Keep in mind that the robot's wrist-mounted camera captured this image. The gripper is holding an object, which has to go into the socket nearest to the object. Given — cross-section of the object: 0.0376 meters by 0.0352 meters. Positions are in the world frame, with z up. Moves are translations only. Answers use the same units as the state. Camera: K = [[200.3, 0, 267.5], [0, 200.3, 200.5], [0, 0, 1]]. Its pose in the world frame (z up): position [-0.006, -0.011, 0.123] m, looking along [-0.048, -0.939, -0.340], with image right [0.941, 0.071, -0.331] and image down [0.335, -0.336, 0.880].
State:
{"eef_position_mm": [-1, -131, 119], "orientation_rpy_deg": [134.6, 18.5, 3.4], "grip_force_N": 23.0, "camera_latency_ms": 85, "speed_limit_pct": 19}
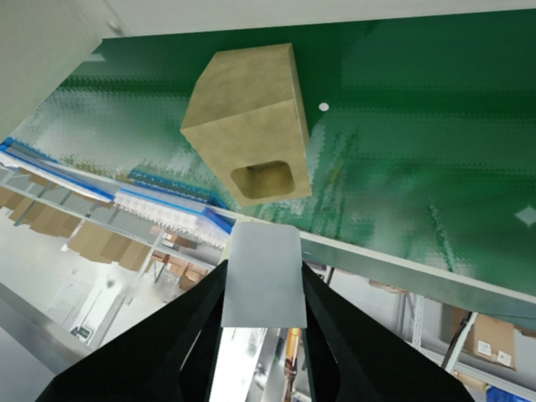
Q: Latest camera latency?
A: 85 ms
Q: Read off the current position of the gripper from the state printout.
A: [-1, -131, 119]
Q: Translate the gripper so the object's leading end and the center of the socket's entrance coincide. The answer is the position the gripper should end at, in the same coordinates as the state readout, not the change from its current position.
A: [-13, -134, 85]
